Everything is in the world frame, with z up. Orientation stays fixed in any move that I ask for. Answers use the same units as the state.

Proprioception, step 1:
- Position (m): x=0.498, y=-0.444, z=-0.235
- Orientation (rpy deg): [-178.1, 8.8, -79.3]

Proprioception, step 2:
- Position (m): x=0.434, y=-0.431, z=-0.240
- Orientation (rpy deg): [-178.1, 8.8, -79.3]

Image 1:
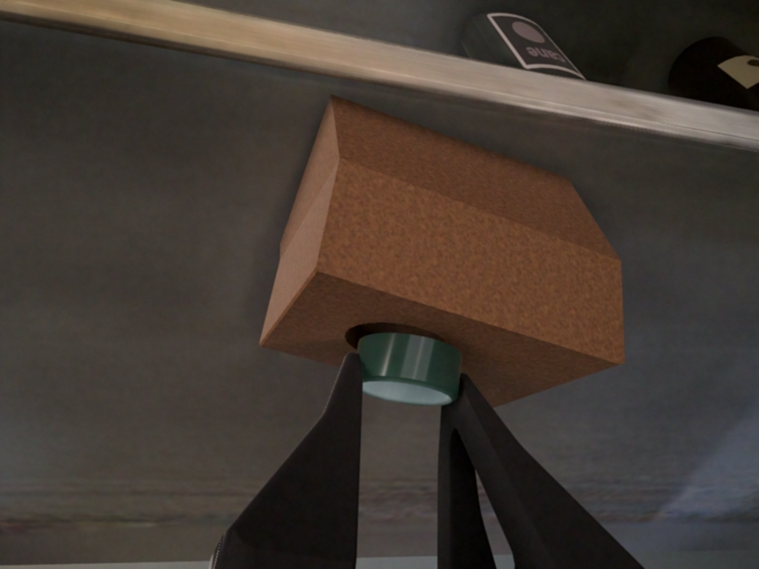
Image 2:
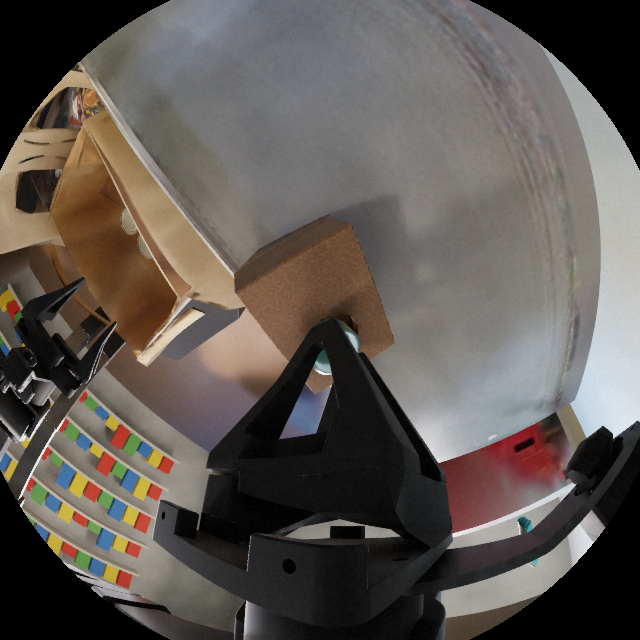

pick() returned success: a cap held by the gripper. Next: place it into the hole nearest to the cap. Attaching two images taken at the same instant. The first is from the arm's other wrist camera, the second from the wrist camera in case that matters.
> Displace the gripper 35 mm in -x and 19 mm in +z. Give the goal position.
x=0.399, y=-0.431, z=-0.221
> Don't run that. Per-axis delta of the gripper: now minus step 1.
x=-0.064, y=0.013, z=-0.005
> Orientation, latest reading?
[-178.1, 8.8, -79.3]
